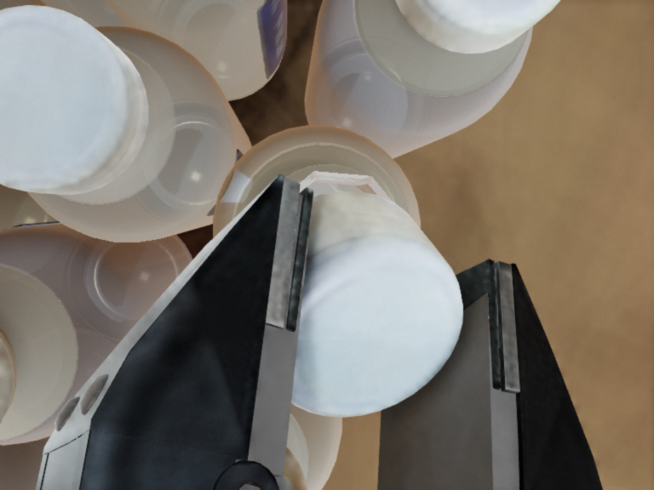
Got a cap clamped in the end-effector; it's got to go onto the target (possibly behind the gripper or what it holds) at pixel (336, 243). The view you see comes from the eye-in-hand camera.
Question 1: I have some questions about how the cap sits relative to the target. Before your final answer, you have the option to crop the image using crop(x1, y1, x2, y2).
crop(190, 100, 530, 440)
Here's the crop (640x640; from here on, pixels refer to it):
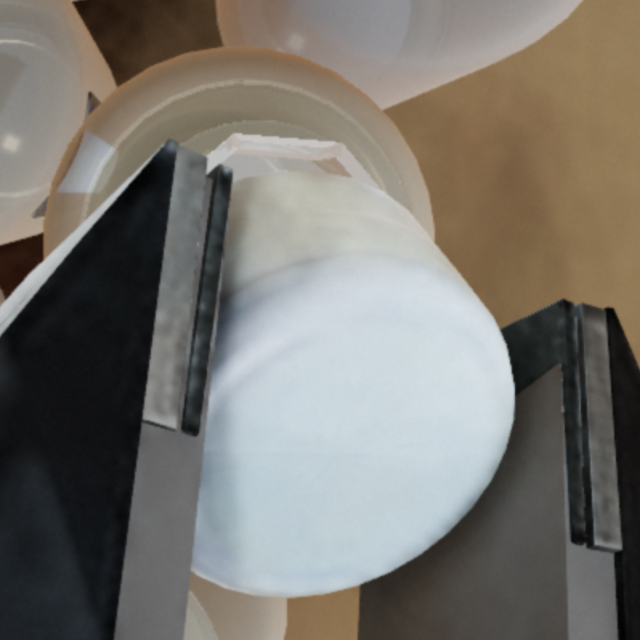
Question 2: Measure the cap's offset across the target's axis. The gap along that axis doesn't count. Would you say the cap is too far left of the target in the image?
Yes
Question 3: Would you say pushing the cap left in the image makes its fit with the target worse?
Yes
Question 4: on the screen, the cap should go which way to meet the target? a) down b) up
b
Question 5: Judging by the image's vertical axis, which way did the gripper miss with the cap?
Down
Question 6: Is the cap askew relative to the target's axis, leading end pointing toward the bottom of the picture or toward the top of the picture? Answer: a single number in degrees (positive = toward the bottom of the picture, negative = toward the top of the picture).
-25
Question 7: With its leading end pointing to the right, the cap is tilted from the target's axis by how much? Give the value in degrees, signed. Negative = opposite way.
-13
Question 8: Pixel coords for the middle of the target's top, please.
(276, 269)
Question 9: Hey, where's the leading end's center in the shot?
(272, 333)
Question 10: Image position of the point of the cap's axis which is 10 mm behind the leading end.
(306, 395)
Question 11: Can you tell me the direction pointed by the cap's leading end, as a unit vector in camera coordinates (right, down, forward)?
[-0.27, -0.47, 0.84]
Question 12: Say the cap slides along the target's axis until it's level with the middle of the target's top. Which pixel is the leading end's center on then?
(266, 323)
